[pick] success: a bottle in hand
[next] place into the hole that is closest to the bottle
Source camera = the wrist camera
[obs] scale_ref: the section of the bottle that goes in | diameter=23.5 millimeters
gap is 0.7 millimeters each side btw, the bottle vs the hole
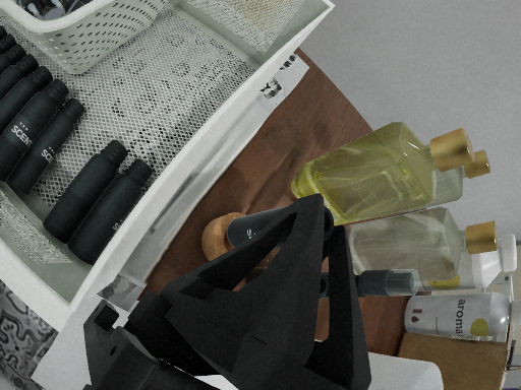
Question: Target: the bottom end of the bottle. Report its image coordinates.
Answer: [240, 233]
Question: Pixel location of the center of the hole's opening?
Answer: [238, 240]
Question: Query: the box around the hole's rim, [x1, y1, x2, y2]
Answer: [223, 224, 252, 256]
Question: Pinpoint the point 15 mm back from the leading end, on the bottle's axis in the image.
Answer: [251, 232]
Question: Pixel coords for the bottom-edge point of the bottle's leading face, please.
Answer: [242, 249]
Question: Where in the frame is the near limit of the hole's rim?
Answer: [224, 242]
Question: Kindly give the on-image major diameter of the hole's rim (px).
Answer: 32
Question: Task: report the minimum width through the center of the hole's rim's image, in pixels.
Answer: 29
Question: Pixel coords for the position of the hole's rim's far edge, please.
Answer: [252, 237]
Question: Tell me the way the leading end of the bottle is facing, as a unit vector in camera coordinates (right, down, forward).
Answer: [-0.55, 0.19, 0.82]
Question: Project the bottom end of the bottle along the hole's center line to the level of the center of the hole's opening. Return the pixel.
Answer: [234, 234]
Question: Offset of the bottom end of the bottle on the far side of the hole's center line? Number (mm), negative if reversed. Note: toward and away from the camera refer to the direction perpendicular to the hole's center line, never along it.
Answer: -3.1
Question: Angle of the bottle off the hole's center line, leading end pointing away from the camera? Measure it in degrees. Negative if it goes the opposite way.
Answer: -2
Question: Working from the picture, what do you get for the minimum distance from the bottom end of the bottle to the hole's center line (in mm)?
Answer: 5.6
